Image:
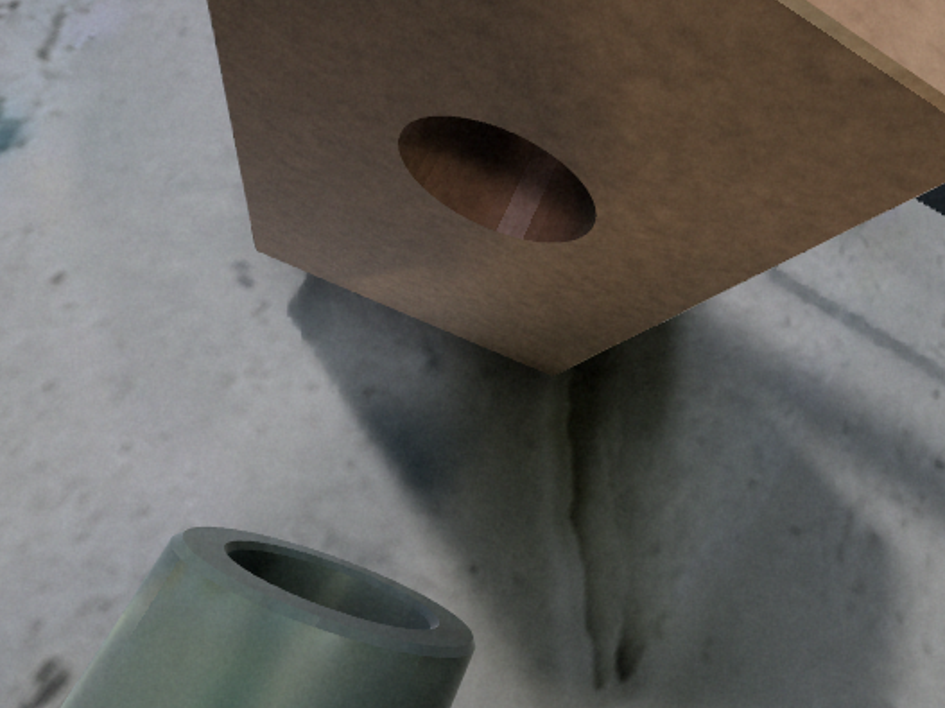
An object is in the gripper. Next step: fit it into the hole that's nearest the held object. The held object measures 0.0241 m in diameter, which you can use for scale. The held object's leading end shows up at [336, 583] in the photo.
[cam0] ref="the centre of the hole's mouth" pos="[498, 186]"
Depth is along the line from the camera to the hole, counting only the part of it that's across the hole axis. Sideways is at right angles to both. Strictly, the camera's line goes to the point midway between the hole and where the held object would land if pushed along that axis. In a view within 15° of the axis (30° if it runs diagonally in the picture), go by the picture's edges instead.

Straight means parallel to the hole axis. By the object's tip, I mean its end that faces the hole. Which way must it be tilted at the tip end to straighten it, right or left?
left
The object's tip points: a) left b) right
b
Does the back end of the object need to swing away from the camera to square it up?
No
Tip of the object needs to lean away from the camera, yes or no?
Yes
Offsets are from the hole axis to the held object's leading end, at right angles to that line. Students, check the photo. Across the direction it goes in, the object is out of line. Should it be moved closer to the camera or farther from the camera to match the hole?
Farther
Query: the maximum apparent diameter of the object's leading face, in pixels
321 px
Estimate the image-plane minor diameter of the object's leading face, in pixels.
64 px
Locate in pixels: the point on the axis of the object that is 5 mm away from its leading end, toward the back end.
[298, 655]
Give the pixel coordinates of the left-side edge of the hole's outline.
[398, 140]
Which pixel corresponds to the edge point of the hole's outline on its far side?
[480, 225]
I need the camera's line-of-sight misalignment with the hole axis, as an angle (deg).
62°
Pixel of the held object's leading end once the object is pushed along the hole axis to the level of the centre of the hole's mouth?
[534, 166]
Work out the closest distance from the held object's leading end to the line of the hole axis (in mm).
8.7 mm
